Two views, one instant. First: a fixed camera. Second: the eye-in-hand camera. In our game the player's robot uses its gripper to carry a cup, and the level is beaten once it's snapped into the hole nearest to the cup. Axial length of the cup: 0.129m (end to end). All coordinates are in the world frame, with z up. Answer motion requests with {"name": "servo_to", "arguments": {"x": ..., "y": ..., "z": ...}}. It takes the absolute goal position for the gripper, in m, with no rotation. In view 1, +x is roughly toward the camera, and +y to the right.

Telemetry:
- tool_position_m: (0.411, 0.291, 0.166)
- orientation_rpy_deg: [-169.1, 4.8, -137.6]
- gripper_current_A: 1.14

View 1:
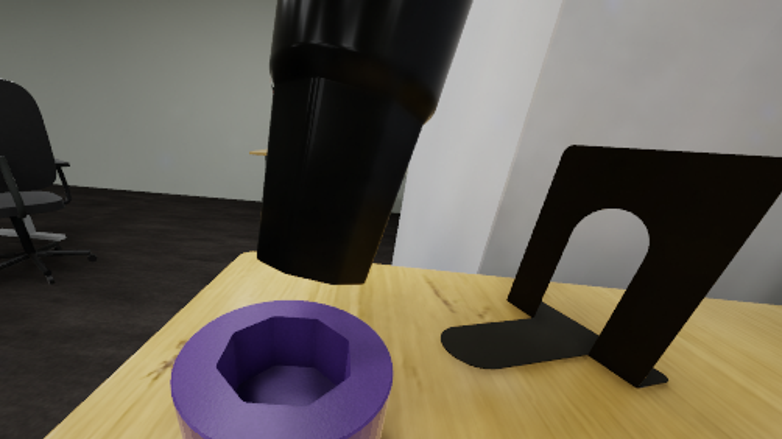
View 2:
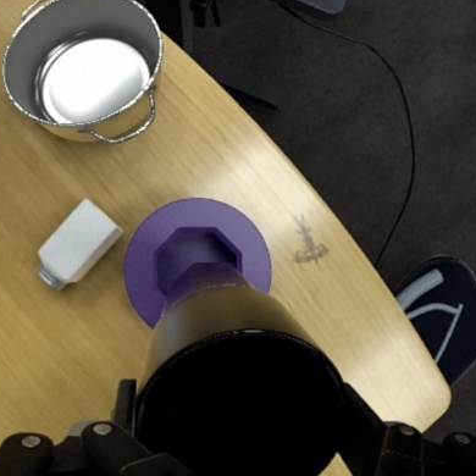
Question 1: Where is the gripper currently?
(0.411, 0.291, 0.166)

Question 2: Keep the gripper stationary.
{"name": "servo_to", "arguments": {"x": 0.411, "y": 0.291, "z": 0.166}}

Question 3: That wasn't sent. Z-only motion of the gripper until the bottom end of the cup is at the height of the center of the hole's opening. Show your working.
Now at (0.411, 0.291, 0.166)
Move by (0.000, 0.000, -0.037)
x: 0.411 + 0.000 = 0.411
y: 0.291 + 0.000 = 0.291
z: 0.166 - 0.037 = 0.129
Final answer: {"name": "servo_to", "arguments": {"x": 0.411, "y": 0.291, "z": 0.129}}
